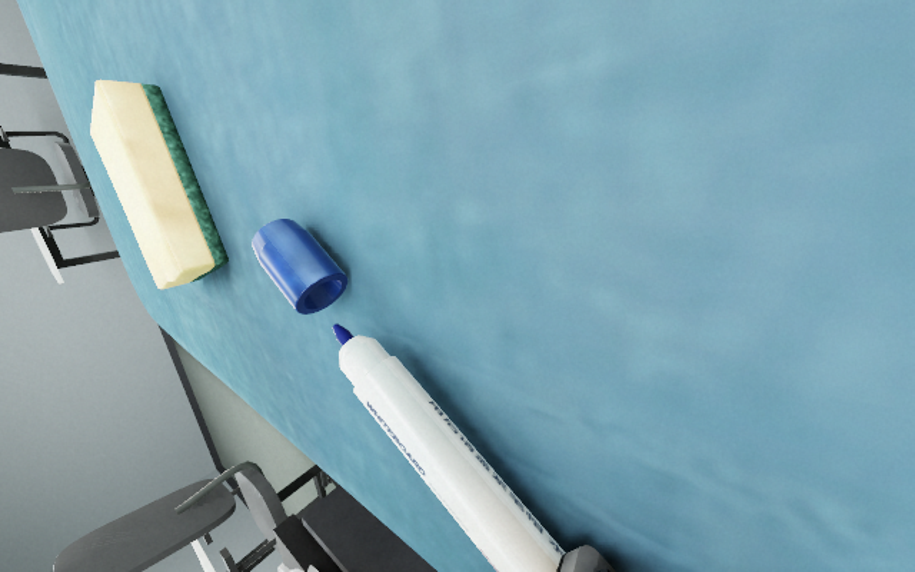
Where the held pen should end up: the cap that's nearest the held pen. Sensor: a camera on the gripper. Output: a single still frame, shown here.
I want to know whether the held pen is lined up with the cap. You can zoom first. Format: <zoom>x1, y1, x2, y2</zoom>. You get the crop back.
<zoom>230, 250, 410, 430</zoom>
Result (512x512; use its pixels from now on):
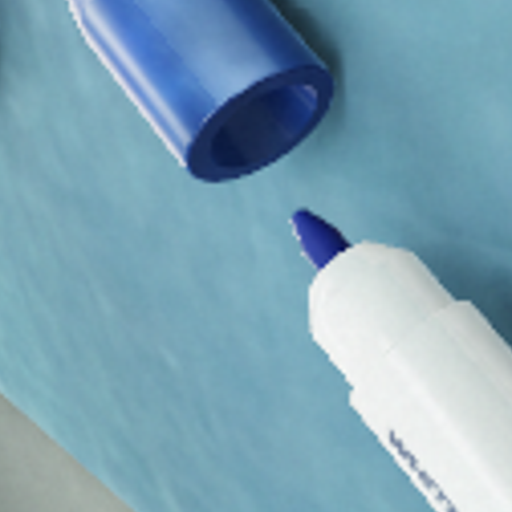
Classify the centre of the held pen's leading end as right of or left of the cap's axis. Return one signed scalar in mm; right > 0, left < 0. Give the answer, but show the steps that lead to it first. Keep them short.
Leading end at x=298, y=214, cap at x=265, y=126
Gap along the axis ≈ 12.1 mm
Pushed straight in, it lands at x=236, y=136
Its miss has a component of 28.7 px left
Scale that way ≈ 9.18 px/mm
Offset = 28.7 / 9.18 = 3.1 mm
=> -3.1
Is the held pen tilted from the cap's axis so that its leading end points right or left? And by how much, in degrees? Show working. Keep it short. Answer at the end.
Leading end at x=298, y=214
30 mm back along its center line: x=471, y=423
If it were straight, that would be at x=467, y=426
The difference has a component of 5.5 px right
At about 10.3 px/mm, that's 5.5 / 10.3 = 0.5 mm
Its tail end leans asin(0.5 / 30) = 1° that way, so its leading end points left
=> left, 1°
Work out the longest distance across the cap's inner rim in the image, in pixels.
124 px
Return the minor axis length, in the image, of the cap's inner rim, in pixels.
55 px
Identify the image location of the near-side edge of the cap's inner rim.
x=247, y=103
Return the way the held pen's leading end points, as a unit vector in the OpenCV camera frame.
[-0.68, -0.69, 0.25]
